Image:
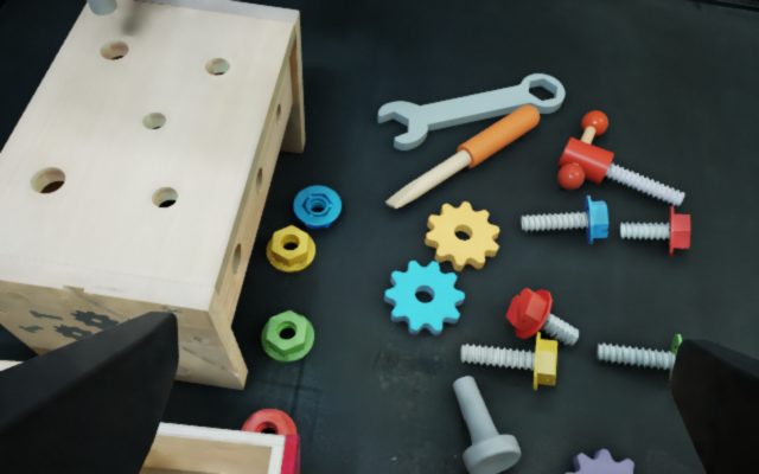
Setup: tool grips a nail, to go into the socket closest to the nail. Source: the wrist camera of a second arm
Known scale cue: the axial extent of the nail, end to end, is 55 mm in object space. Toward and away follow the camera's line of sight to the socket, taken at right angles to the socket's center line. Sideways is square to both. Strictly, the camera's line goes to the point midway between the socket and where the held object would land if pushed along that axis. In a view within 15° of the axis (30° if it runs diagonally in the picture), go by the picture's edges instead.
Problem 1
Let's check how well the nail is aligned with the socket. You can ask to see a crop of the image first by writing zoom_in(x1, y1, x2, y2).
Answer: zoom_in(60, 0, 180, 120)
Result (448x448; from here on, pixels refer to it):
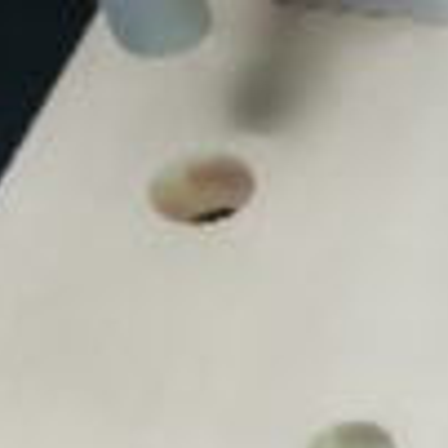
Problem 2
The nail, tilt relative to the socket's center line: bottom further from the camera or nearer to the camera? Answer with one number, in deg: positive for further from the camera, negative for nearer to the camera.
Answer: -4
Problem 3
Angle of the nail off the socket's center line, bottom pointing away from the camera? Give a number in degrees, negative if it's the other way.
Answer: -4
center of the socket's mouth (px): (202, 187)
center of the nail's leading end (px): (165, 27)
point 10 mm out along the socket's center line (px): (182, 136)
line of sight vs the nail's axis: 57 degrees
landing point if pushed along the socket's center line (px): (218, 172)
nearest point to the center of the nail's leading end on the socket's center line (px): (146, 42)
